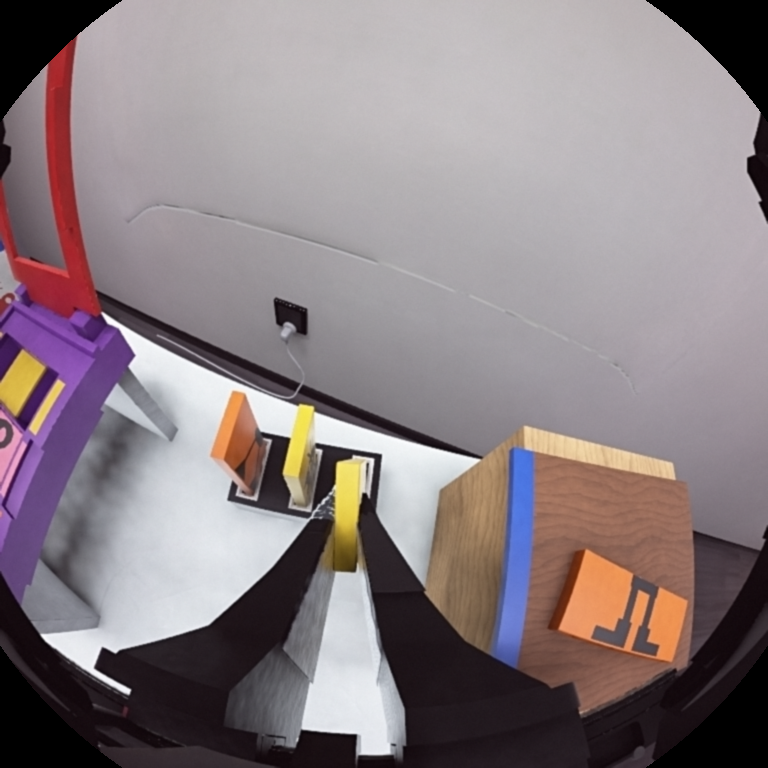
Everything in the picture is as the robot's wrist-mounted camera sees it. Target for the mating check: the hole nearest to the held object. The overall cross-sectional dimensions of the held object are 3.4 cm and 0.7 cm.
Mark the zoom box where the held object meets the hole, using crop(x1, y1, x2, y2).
crop(210, 320, 480, 590)
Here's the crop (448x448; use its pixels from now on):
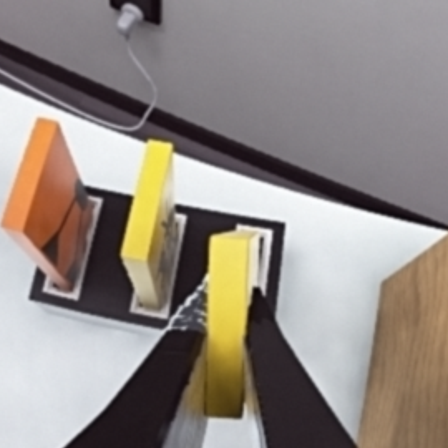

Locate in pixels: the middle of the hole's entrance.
(248, 278)

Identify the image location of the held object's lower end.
(247, 278)

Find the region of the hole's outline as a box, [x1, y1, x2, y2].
[227, 229, 267, 328]

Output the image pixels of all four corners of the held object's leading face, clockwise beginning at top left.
(239, 229), (259, 230), (255, 326), (235, 325)

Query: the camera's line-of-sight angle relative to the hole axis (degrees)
15

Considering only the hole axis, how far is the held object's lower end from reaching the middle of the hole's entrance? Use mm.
Can't tell exactly from nearly end-on: roughly 0 to 19 mm. A side view would help.

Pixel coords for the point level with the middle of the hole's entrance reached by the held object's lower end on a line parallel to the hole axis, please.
(243, 287)

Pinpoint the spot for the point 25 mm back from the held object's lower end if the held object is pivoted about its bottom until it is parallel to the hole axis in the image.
(256, 259)

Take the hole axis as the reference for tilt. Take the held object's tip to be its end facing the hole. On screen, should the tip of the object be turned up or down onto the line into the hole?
down

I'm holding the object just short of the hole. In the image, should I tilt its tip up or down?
Down

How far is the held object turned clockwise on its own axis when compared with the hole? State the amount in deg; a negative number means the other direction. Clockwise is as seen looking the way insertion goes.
-5

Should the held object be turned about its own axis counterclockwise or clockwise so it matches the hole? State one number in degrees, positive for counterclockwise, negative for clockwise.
-5

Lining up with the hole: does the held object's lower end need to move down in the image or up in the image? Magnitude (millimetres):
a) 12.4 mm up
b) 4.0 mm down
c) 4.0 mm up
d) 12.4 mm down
c

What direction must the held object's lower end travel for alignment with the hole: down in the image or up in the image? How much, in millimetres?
4.0 mm up

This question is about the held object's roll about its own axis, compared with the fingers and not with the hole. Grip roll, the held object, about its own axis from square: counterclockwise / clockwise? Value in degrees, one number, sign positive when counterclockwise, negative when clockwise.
-2
